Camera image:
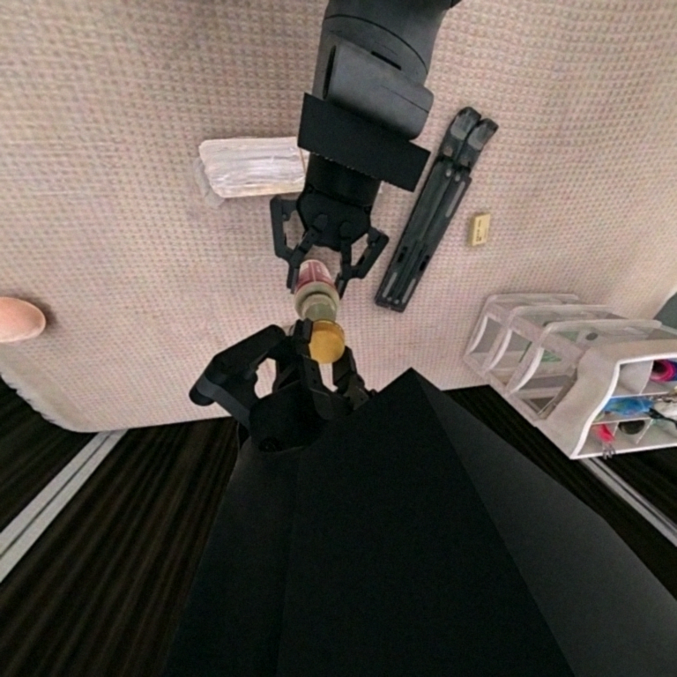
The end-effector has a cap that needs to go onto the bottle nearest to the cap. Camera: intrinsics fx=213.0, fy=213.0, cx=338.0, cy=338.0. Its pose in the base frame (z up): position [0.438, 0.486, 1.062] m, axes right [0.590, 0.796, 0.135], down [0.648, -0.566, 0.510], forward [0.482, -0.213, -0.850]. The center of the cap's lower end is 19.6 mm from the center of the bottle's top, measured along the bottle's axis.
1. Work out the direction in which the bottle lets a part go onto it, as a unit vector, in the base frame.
[0.00, 0.00, -1.00]
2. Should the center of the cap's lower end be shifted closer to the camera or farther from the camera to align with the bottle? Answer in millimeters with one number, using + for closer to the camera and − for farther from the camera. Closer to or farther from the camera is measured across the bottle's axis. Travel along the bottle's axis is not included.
11.2
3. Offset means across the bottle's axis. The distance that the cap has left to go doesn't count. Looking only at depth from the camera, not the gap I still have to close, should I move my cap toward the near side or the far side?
Toward the near side.
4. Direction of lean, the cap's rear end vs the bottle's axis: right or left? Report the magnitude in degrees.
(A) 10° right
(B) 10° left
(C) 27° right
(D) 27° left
B
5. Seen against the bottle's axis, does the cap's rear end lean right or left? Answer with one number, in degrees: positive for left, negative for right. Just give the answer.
10
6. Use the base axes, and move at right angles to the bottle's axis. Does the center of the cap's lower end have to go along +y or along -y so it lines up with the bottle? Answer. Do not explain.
+y
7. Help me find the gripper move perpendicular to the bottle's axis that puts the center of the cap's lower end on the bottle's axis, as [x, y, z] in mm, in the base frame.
[-10.6, 4.2, 0.0]
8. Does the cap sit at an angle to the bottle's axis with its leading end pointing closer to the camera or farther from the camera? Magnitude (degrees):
Closer, 5°
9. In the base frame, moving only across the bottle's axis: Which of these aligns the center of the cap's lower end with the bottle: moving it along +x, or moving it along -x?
-x
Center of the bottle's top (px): [319, 317]
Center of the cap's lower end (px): [324, 336]
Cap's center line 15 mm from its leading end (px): [322, 346]
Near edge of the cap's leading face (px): [321, 319]
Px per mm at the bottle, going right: 1.0
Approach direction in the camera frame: [-0.13, -0.51, 0.85]
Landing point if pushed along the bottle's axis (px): [322, 327]
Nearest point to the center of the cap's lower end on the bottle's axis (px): [320, 326]
